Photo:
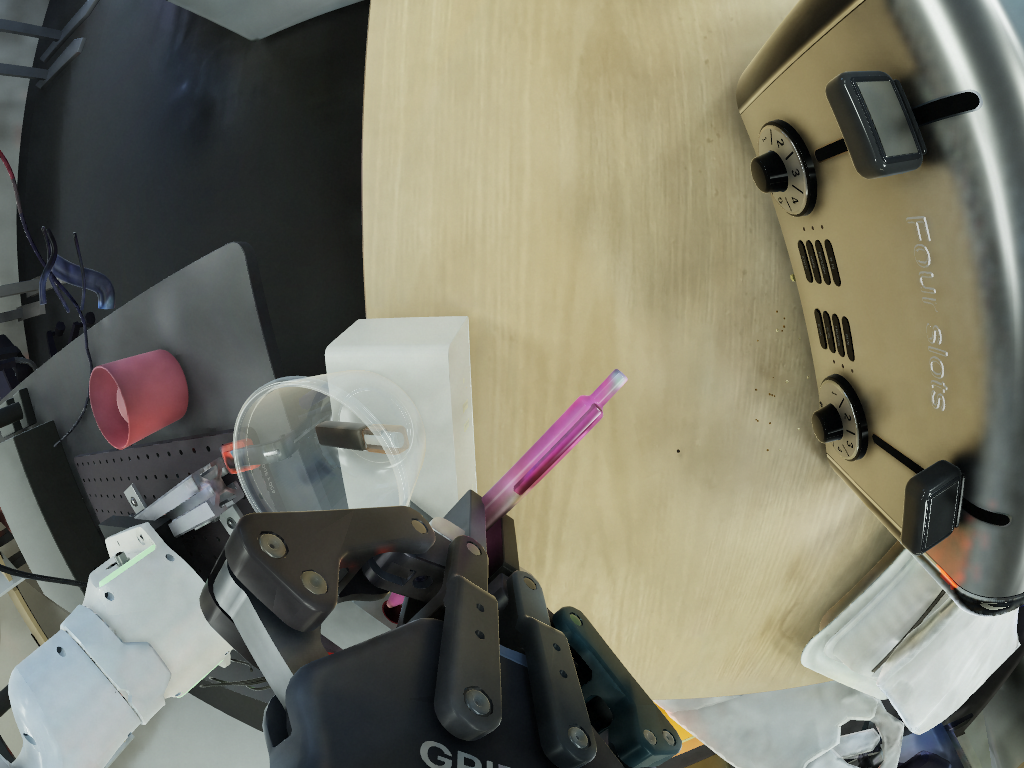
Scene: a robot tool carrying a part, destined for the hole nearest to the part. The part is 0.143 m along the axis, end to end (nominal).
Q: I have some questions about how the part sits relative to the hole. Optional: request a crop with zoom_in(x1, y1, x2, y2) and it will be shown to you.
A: zoom_in(340, 570, 440, 670)
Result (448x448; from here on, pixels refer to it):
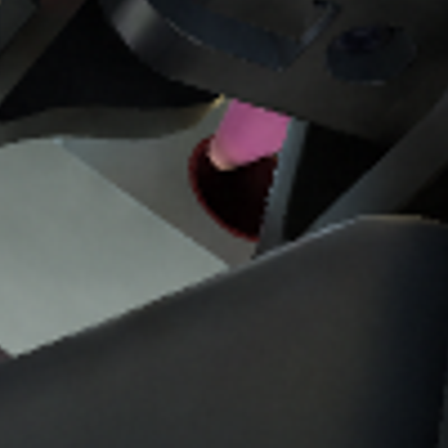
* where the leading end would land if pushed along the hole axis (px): (202, 172)
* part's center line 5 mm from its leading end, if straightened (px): (242, 139)
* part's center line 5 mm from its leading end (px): (243, 136)
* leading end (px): (218, 159)
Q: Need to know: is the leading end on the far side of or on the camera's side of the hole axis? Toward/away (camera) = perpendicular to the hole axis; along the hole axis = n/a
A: camera's side
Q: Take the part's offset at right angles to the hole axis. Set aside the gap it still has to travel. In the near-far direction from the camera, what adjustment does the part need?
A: Move it farther from the camera.
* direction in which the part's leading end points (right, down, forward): [-0.65, 0.72, 0.23]
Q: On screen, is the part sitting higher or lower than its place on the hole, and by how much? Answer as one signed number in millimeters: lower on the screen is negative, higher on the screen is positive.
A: +4.0 mm
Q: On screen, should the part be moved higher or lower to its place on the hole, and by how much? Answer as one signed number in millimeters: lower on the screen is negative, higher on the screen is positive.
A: -4.0 mm
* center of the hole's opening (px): (245, 187)
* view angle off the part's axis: 45°
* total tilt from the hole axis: 5°
